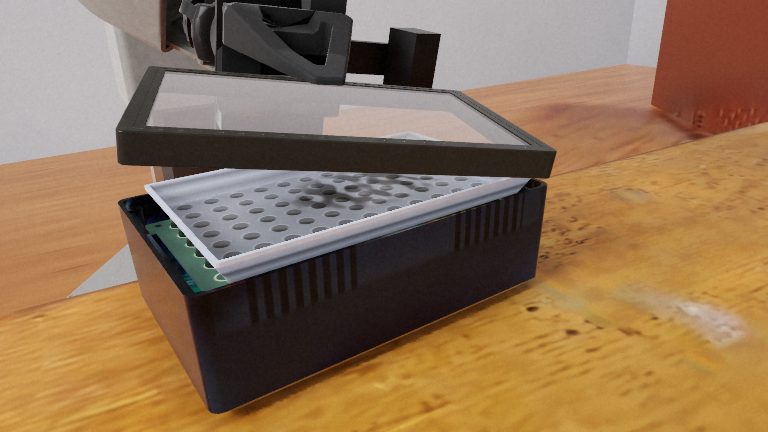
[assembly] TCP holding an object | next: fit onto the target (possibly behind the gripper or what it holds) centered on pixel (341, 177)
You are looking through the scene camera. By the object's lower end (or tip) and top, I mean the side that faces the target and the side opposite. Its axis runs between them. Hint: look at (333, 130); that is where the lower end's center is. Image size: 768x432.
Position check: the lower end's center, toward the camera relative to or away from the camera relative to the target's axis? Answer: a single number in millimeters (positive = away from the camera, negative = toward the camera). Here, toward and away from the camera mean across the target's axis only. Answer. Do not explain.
3
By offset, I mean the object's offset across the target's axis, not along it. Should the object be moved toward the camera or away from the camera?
toward the camera
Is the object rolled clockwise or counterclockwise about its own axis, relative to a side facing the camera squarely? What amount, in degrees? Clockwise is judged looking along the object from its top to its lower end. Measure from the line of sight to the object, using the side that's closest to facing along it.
counterclockwise, 12°
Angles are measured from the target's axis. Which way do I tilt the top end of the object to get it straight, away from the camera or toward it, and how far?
Away from the camera, 2 degrees
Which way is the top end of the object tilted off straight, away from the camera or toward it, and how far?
Toward the camera, 2 degrees
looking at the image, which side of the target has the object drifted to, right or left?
left
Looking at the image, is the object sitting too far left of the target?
Yes
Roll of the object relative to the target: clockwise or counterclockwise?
clockwise
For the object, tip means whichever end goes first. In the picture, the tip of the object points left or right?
left
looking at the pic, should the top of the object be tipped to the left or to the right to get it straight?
left
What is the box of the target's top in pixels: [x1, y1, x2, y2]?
[142, 130, 537, 265]
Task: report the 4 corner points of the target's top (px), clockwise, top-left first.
(142, 185), (410, 130), (537, 170), (213, 265)
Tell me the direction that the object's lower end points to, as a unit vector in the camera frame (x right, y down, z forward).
[-0.13, 0.90, 0.40]
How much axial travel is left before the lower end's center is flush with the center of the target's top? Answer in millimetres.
18 mm
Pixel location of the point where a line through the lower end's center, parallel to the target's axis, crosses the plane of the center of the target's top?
(336, 175)
